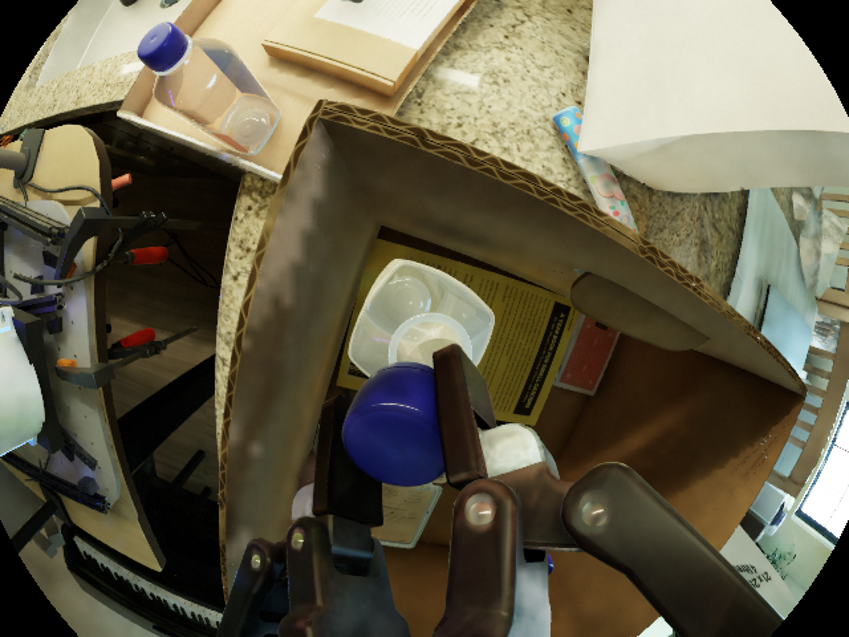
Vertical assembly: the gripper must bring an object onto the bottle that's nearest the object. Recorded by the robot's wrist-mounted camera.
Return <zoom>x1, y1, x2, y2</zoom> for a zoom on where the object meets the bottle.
<zoom>270, 260, 500, 490</zoom>
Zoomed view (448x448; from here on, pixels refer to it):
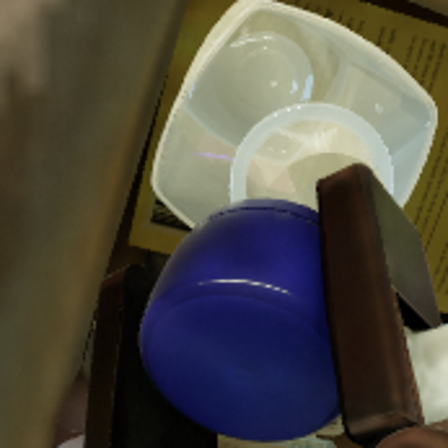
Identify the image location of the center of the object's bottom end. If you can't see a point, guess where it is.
(274, 280)
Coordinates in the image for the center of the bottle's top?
(327, 217)
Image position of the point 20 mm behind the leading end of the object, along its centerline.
(245, 364)
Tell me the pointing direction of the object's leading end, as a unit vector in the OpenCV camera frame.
[0.15, -0.32, 0.93]
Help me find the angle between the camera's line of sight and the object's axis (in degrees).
36°
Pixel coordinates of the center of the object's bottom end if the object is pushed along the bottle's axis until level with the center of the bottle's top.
(268, 250)
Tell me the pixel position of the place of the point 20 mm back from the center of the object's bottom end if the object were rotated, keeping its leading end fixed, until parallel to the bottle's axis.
(286, 348)
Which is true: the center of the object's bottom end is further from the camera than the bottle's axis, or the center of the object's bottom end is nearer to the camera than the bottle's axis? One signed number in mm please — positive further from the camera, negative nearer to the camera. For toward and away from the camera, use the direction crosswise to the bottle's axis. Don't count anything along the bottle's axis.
2.9
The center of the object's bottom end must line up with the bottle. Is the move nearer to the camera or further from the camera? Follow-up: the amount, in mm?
nearer, 2.9 mm
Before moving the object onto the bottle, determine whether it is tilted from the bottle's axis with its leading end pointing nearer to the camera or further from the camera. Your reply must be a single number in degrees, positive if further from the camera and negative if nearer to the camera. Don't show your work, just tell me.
-4
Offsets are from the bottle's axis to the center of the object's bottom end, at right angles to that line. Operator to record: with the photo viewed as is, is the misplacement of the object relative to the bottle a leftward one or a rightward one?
Leftward
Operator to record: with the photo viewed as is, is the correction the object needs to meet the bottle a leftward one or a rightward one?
Rightward
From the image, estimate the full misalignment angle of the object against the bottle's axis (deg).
17°
